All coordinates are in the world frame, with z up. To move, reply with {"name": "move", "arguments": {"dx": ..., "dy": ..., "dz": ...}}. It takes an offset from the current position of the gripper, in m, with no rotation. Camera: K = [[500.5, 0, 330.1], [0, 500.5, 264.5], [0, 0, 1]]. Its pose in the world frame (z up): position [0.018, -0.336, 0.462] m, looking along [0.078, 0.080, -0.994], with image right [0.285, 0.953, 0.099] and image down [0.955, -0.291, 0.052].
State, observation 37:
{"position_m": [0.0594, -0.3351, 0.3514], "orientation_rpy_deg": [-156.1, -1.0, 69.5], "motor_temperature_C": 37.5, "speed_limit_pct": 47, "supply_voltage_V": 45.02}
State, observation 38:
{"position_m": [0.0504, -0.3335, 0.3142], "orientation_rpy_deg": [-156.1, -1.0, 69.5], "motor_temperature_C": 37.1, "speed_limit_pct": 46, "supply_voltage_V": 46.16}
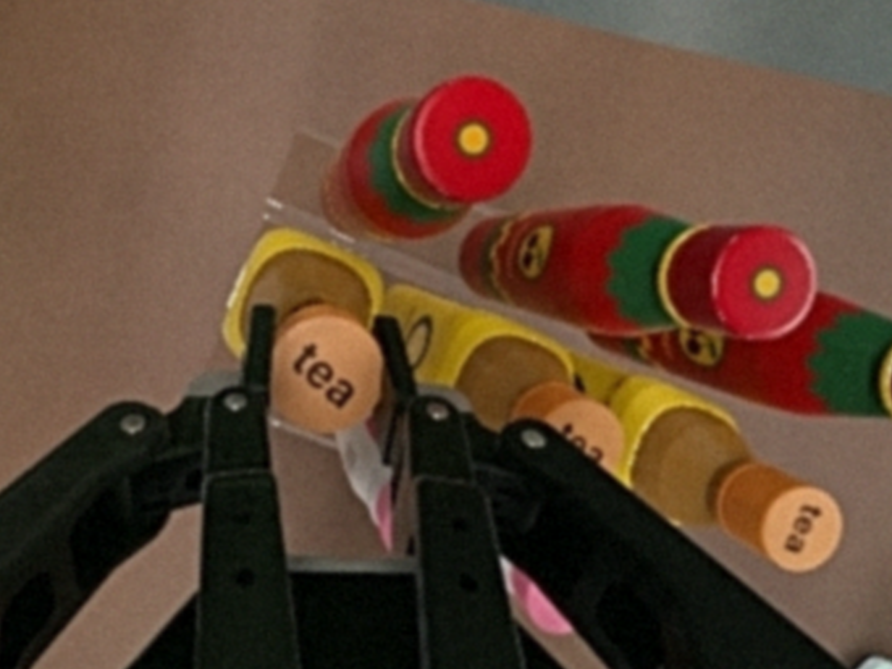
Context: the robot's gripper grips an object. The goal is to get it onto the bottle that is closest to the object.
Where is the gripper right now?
[0.0504, -0.3335, 0.3142]
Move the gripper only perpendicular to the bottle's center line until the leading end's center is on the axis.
{"name": "move", "arguments": {"dx": -0.0043, "dy": -0.0002, "dz": 0.0000}}
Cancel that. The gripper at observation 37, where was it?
[0.0594, -0.3351, 0.3514]
